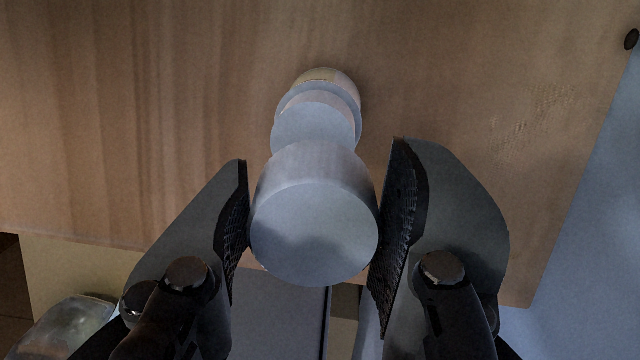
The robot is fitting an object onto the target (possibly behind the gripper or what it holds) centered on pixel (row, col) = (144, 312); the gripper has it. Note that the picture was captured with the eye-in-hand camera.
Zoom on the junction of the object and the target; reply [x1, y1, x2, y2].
[190, 40, 430, 280]
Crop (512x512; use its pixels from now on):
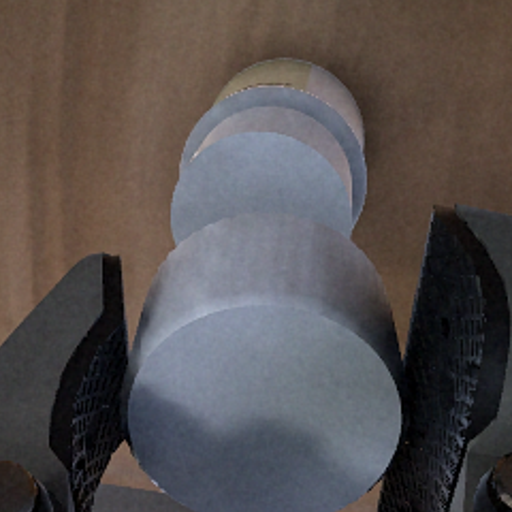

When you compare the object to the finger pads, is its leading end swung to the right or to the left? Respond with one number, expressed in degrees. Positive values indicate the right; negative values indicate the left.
0

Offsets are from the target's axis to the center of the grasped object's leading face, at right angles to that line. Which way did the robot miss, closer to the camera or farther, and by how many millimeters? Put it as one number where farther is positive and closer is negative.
+5.4 mm

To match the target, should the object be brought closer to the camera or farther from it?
Closer

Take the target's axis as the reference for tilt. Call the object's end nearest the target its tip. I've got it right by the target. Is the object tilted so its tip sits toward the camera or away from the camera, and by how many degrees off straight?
Tip toward the camera, 5°

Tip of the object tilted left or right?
Left

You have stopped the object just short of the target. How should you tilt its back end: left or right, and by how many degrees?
Left, 5°
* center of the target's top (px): [260, 222]
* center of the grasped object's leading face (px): [267, 326]
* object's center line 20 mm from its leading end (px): [265, 405]
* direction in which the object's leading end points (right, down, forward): [0.01, -0.48, 0.88]
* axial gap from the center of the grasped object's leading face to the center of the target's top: 29.7 mm
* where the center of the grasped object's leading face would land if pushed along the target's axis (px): [281, 256]
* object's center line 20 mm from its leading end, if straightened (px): [254, 391]
